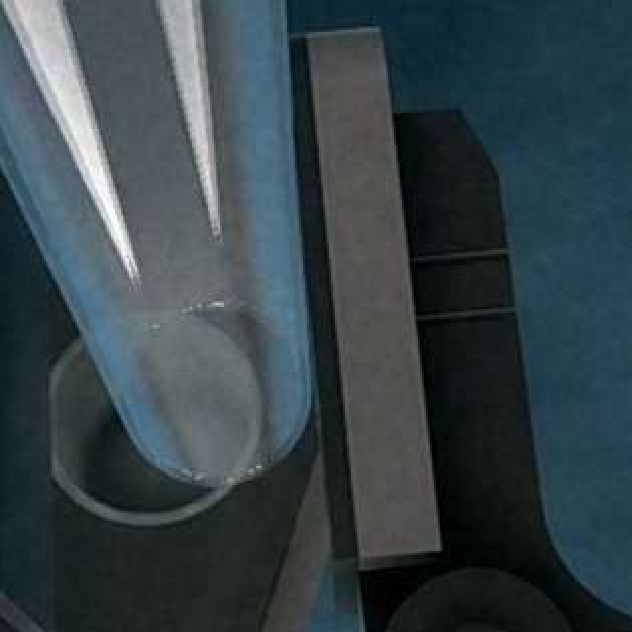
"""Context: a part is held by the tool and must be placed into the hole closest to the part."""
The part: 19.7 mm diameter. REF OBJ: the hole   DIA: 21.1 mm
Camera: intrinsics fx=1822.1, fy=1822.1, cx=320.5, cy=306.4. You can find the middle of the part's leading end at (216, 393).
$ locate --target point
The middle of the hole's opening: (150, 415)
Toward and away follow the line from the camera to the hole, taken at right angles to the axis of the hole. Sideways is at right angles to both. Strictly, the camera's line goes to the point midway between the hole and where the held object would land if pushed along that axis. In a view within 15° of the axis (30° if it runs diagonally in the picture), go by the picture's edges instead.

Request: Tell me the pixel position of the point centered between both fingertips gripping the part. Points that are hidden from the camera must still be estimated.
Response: (160, 189)

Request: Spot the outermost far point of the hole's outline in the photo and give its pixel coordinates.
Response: (119, 326)

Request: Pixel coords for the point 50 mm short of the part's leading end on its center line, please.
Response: (172, 225)

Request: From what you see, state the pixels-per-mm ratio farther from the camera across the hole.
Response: 9.1

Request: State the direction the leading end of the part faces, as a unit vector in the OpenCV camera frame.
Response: [0.01, 0.30, 0.95]

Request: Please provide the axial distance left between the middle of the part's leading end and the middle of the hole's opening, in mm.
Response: 1.7 mm

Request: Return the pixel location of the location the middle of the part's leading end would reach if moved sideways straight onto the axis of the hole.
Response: (148, 410)

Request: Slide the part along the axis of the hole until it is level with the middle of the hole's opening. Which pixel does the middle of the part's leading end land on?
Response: (217, 398)

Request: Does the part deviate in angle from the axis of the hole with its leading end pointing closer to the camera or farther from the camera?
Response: farther

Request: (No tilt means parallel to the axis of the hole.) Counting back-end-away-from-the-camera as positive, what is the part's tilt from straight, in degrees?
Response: -4 degrees

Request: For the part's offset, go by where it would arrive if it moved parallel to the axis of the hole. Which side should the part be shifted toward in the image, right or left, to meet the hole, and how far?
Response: Left, 7.2 mm

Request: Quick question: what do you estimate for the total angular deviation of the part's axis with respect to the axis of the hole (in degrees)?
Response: 4 deg
